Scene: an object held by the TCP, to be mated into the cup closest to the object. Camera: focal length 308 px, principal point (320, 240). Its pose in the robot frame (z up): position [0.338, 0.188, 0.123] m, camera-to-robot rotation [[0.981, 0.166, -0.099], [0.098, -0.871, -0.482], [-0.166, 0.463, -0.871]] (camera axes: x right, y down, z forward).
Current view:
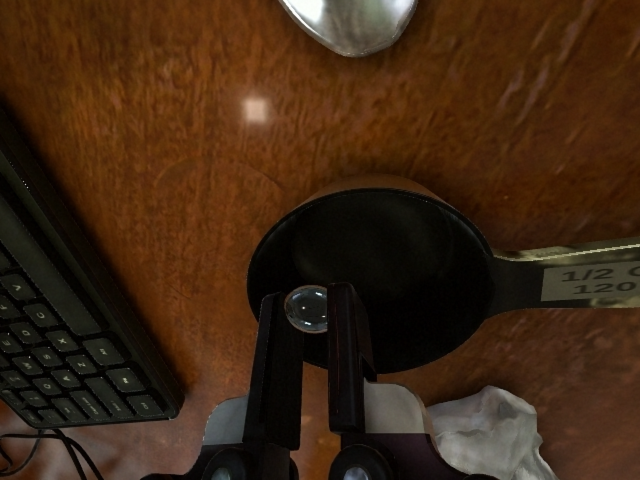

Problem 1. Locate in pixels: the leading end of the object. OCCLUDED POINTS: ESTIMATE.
(314, 300)
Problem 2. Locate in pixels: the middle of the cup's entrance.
(360, 297)
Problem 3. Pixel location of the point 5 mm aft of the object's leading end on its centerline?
(312, 313)
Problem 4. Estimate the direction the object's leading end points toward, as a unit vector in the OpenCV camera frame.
[0.09, -0.62, 0.78]
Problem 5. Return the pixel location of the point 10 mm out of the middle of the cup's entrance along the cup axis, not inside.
(358, 316)
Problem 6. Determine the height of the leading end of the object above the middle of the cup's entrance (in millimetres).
11.2 mm
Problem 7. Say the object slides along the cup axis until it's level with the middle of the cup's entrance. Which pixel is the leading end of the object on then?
(320, 279)
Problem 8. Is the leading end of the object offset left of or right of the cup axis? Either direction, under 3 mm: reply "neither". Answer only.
Left
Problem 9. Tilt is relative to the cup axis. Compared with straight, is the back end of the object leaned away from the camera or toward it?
Away from the camera
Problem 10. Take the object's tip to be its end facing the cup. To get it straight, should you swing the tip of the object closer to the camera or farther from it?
farther
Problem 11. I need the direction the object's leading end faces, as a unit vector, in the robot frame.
[-0.09, 0.17, -0.98]
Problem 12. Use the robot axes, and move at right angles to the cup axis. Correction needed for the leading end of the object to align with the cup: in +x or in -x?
+x
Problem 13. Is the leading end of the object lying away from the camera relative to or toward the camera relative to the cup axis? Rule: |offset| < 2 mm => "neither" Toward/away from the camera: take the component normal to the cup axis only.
Toward
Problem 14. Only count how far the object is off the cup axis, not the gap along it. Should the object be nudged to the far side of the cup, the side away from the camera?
Yes
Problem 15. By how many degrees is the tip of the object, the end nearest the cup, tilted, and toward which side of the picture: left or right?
5° to the left
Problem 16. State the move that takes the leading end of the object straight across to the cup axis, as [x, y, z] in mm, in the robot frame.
[14.5, -4.1, 0.0]
